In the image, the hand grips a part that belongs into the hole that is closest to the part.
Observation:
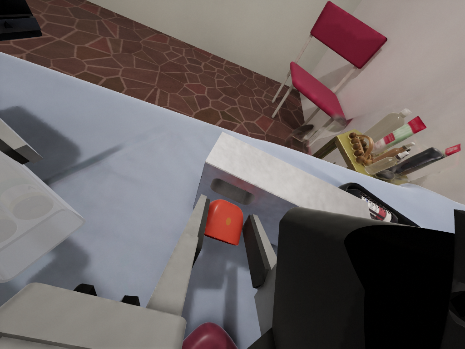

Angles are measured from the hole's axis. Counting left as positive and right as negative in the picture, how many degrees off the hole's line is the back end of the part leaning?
-4°
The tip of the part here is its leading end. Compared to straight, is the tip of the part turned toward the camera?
Yes
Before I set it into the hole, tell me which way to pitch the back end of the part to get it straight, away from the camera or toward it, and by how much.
Toward the camera by 9°
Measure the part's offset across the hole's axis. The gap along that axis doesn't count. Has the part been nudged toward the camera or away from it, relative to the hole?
Away from it
